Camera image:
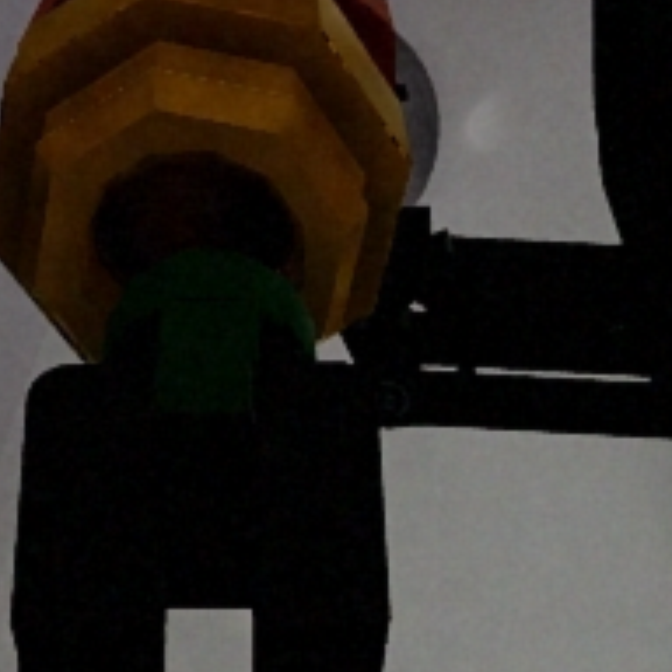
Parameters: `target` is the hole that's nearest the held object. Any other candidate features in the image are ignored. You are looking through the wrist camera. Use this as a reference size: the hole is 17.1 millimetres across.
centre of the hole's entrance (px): (190, 258)
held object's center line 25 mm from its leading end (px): (205, 497)
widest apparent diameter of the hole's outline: 218 px
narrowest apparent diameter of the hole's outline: 195 px
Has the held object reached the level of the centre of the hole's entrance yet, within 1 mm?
no
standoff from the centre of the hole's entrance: 7.7 mm
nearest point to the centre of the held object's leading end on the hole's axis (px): (186, 299)
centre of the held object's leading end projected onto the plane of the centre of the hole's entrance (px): (214, 289)
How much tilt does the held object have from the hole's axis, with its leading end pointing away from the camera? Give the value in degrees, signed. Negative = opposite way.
0
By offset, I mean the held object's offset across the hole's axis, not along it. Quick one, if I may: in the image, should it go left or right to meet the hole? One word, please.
left
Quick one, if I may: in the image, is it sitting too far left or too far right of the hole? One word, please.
right
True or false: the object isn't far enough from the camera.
False
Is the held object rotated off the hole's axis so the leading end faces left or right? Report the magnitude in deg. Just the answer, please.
left, 1°
